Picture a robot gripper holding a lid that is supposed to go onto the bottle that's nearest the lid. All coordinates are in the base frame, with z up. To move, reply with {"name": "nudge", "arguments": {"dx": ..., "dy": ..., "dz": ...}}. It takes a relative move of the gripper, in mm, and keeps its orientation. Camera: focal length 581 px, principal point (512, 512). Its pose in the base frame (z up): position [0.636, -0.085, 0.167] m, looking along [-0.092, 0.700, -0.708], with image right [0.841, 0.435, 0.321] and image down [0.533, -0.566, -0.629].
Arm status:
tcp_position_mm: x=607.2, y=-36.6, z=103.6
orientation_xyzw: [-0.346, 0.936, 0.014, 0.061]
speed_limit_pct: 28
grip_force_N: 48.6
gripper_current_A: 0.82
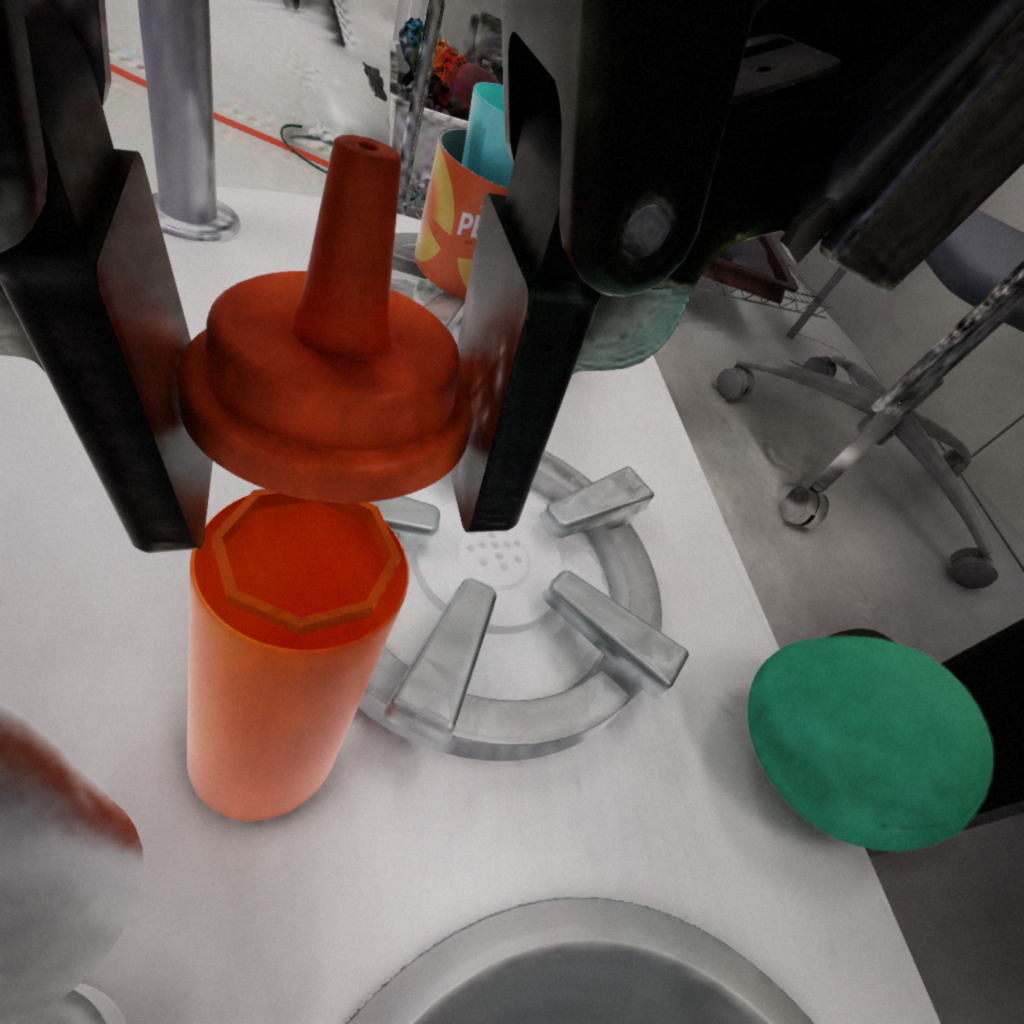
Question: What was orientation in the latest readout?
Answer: [-0.346, 0.936, 0.014, 0.061]

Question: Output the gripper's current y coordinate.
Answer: -36.6 mm

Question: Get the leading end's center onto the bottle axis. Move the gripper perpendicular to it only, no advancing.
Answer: {"name": "nudge", "arguments": {"dx": -0.6, "dy": -0.4, "dz": 0.0}}
